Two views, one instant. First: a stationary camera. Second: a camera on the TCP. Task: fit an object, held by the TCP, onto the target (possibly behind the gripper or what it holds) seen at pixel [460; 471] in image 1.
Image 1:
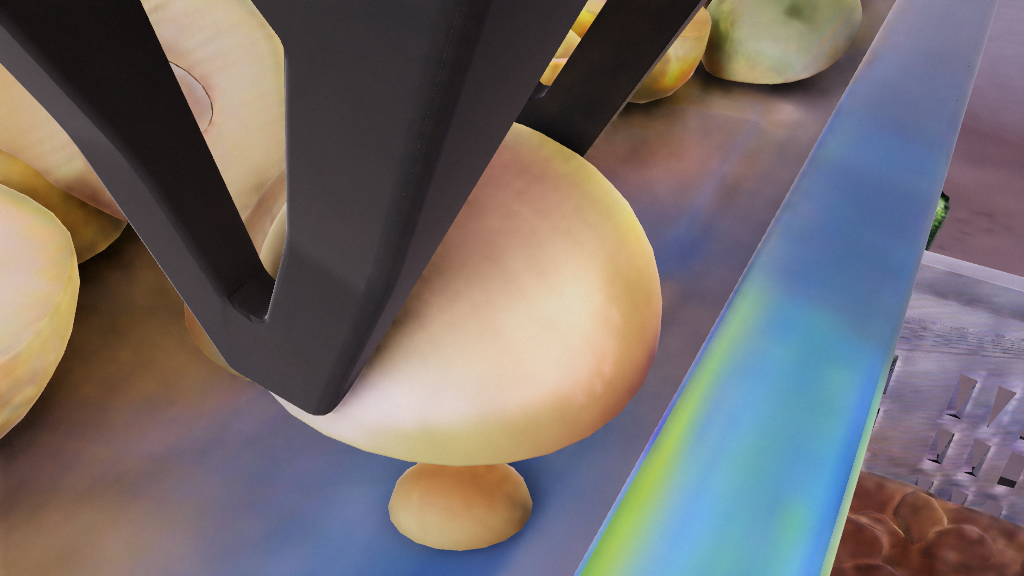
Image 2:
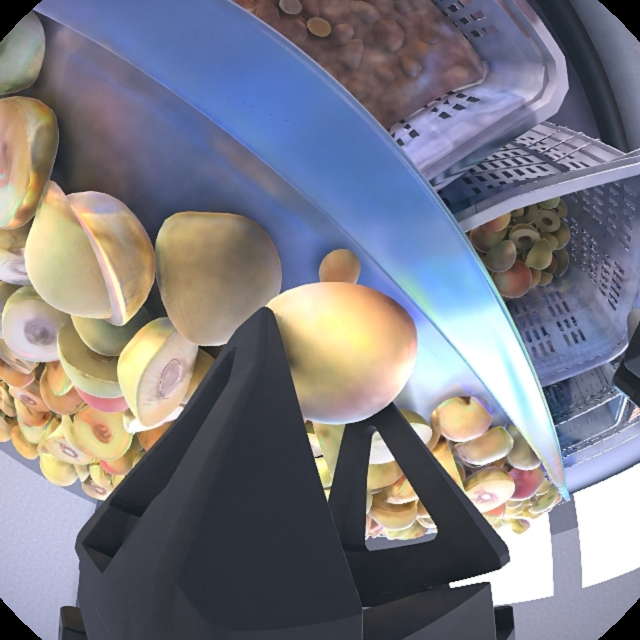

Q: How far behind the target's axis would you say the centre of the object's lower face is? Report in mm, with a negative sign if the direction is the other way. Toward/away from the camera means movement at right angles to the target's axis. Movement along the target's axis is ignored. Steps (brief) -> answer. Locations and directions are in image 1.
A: Image 1: leading end at [456, 307], target at [460, 471]
Image 2: leading end at [334, 346], target at [338, 282]
Let g be the gap along the axis, d the offset away from image 1's camera, and s the offset to the right in image 1
s ≈ -0.1 mm
In image 1 it looks 22.1 mm out along the axis: 0.64 g + 0.77 d = 22.1
In image 2 it looks -0.2 mm across the axis (right is positive): -0.98 d + 0.22 s = -0.2
Solving: g = 34.3 mm, d = 0.2 mm
=> 0.2

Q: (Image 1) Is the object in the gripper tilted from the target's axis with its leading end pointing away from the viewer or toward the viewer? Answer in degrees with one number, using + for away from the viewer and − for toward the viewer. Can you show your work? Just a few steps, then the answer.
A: If it were straight, the object would be seen about 50° from end-on
It's seen about 49° from end-on
Its rear end leans 50 - 49 = 1° toward the viewer, so its leading end points away from the viewer
=> 1

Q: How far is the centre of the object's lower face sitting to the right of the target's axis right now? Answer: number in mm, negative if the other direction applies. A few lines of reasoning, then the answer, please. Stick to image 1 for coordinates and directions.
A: Leading end at [456, 307], target at [460, 471]
Gap along the axis ≈ 34.1 mm
Pushed straight on, it lands at [460, 470]
Its miss has a component of 0.7 px to the left
Scale that way ≈ 6.21 px/mm
Offset = 0.7 / 6.21 = 0.1 mm
=> -0.1

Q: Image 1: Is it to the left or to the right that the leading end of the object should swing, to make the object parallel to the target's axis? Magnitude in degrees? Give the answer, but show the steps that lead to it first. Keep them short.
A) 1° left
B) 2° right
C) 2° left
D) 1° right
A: Leading end at [456, 307]
10 mm back along its center line: [456, 249]
If it were straight, that would be at [454, 248]
The difference has a component of 2.1 px to the right
At about 7.69 px/mm, that's 2.1 / 7.69 = 0.3 mm
Its rear end leans asin(0.3 / 10) = 2° that way, so its leading end points to the left
=> B
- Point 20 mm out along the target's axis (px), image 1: [458, 382]
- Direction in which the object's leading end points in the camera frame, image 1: [-0.05, 0.76, 0.64]
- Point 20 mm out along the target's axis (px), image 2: [336, 316]
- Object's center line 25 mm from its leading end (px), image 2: [332, 413]
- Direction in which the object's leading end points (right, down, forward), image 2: [0.05, -0.71, 0.70]
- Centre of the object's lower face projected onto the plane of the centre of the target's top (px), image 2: [338, 282]
